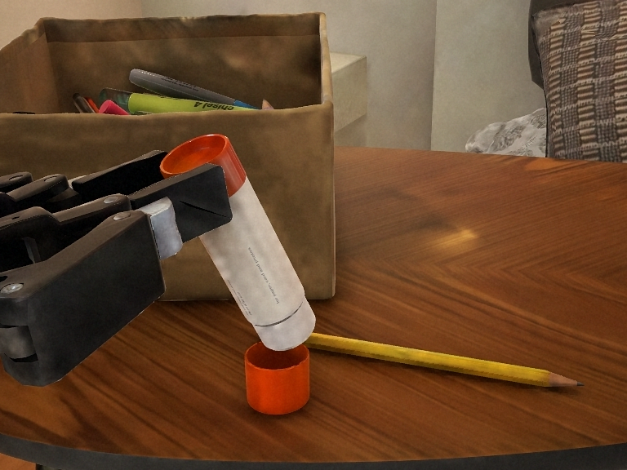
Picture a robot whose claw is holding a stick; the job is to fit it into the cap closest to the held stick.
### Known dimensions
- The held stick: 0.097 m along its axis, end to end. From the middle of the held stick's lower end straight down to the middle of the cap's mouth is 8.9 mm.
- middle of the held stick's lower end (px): (291, 333)
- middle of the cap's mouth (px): (276, 354)
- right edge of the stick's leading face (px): (315, 324)
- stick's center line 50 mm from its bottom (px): (242, 245)
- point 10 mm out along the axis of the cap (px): (275, 333)
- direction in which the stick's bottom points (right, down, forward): [0.37, 0.75, 0.54]
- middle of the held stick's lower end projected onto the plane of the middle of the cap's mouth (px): (291, 351)
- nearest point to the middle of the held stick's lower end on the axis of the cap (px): (275, 336)
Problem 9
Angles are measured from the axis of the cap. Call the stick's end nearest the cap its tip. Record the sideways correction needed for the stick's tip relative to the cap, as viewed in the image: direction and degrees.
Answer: Left, 21°
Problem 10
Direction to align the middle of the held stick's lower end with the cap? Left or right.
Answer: left
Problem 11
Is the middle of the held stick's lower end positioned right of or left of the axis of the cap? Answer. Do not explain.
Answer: right
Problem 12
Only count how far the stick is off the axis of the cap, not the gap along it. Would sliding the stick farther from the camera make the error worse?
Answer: Yes
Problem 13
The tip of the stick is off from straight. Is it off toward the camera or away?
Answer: away
